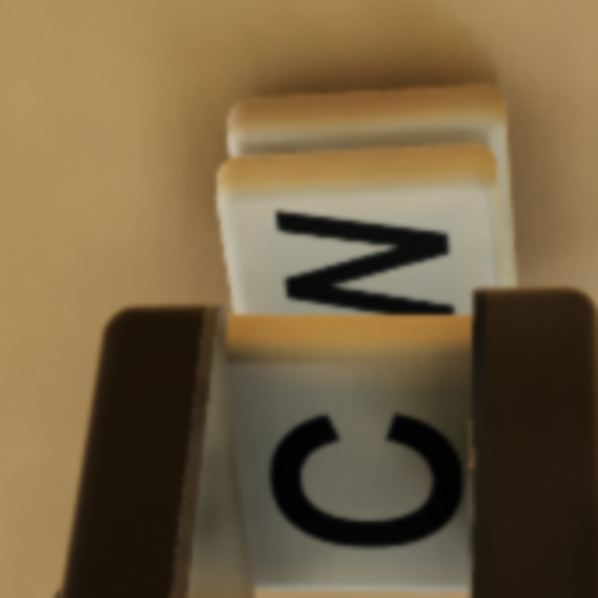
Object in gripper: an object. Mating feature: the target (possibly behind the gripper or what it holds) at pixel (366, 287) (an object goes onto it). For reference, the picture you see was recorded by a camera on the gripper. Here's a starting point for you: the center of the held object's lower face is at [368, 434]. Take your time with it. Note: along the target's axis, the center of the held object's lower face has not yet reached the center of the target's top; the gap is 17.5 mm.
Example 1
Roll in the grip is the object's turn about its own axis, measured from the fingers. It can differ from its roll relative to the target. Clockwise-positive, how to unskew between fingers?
-1.9°

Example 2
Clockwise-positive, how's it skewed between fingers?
+1.9°

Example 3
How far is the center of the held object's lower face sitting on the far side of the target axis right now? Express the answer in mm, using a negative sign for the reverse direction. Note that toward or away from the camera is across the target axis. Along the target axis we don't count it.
-4.6

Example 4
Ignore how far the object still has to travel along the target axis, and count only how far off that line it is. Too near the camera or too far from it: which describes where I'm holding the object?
Too near the camera.

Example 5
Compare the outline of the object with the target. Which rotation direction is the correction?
Counterclockwise

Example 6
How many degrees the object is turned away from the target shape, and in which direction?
2.4° clockwise

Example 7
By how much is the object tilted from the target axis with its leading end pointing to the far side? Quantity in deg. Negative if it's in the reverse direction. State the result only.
+10.5

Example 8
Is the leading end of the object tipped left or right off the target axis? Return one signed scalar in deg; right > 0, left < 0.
+2.3
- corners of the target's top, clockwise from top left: [212, 192], [498, 177], [511, 378], [243, 390]
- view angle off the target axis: 44.2°
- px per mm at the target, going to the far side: 10.6
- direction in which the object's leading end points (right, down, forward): [0.07, -0.47, 0.88]
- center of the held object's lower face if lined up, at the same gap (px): [363, 484]
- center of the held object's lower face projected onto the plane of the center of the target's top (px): [370, 238]
